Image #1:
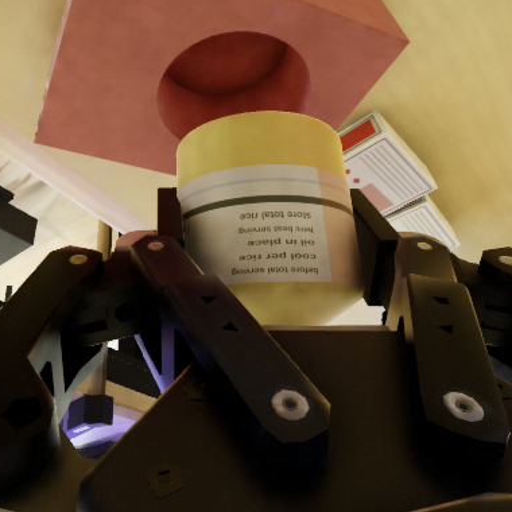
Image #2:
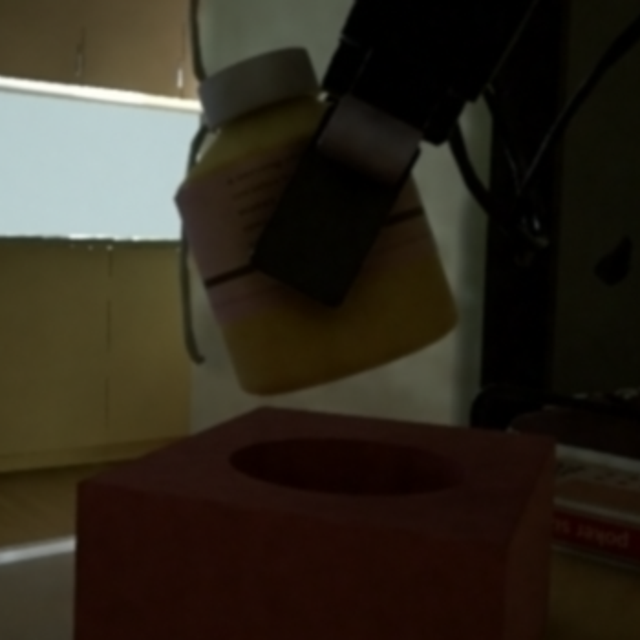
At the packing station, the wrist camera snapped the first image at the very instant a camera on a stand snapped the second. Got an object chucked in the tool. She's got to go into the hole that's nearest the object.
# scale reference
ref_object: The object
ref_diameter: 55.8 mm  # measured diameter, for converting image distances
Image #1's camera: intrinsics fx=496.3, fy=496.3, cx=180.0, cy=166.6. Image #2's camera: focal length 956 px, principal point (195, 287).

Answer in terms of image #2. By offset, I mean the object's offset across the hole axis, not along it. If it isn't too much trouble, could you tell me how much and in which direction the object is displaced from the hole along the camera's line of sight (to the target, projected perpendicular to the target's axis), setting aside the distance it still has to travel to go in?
4 mm toward the camera

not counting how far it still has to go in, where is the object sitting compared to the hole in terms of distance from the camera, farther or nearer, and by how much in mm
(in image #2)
nearer, 4 mm

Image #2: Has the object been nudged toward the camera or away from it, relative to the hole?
Toward it

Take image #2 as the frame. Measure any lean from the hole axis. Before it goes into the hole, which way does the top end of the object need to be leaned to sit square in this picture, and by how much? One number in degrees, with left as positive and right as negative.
-21°

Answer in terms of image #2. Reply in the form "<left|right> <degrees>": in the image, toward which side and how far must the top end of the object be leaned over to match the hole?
right 21

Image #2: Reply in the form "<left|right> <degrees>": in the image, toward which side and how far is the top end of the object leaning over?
left 21
